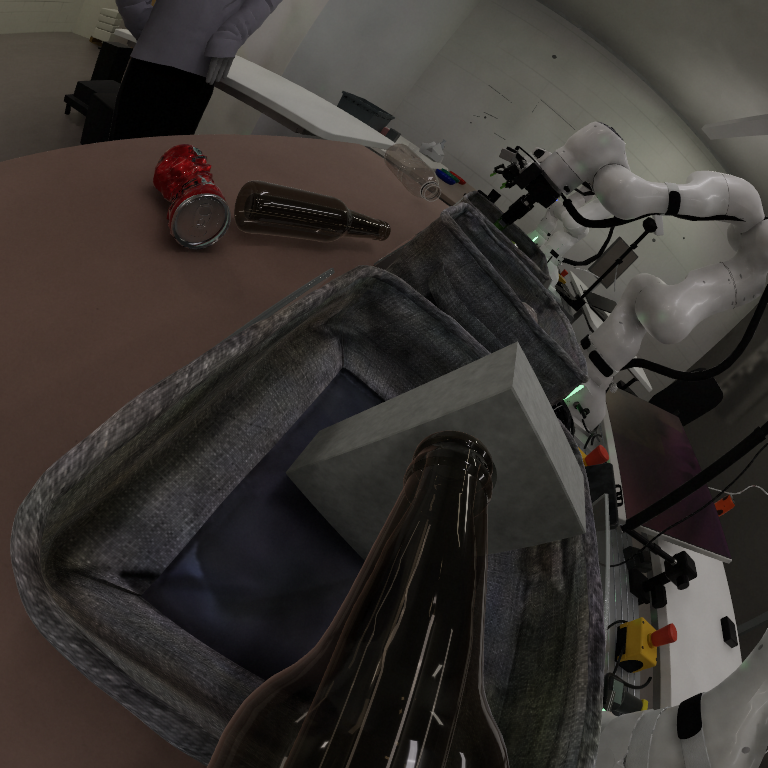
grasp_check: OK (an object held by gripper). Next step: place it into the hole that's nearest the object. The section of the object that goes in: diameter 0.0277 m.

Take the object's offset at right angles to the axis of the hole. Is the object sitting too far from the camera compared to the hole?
No
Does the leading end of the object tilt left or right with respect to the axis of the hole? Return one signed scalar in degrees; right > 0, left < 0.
-4
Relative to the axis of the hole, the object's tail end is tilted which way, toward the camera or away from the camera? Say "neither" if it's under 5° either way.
neither
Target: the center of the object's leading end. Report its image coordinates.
(453, 459)
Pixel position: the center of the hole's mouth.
(453, 472)
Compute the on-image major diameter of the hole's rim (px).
87
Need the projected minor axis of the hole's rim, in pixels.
64
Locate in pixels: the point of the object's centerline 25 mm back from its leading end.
(440, 517)
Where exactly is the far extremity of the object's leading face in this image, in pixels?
(445, 485)
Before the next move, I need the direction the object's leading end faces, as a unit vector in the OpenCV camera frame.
[0.28, -0.49, 0.82]
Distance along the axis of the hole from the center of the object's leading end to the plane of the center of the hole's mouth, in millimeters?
13.3 mm
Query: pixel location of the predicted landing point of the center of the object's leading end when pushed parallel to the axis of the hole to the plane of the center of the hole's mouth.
(461, 435)
